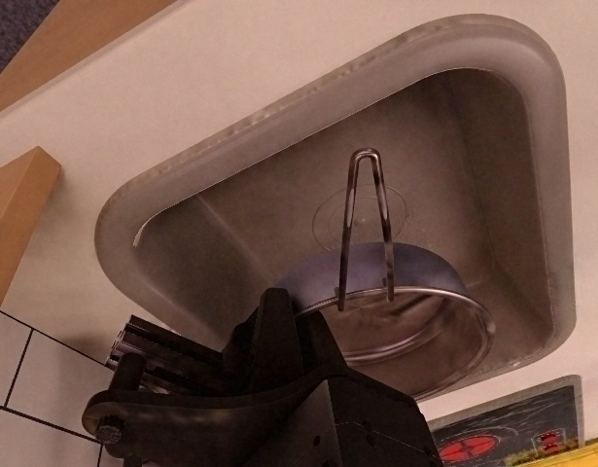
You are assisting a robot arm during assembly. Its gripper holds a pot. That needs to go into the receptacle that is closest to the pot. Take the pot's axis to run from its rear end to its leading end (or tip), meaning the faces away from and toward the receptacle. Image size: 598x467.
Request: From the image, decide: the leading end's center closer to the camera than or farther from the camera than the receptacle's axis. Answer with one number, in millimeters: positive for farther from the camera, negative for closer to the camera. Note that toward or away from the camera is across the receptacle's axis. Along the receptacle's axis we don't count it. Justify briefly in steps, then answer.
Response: Leading end at [359, 305], receptacle at [387, 312]
Gap along the axis ≈ 7.3 mm
Pushed straight in, it lands at [355, 292]
Its miss has a component of 27.9 px closer to the camera
Scale that way ≈ 1.2 px/mm
Offset = 27.9 / 1.2 = 23.2 mm
Answer: -23.2

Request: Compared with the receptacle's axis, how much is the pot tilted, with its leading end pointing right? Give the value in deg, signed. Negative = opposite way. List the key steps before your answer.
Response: Leading end at [359, 305]
30 mm back along its center line: [373, 366]
If it were straight, that would be at [376, 366]
The difference has a component of 2.7 px left
At about 2.5 px/mm, that's 2.7 / 2.5 = 1.1 mm
Its rear end leans asin(1.1 / 30) = 2° that way, so its leading end points right
Answer: 2

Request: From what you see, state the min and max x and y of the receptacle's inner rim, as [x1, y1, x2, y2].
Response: [85, 23, 560, 427]

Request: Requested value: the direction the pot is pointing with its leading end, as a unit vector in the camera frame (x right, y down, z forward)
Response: [-0.11, -0.71, 0.70]
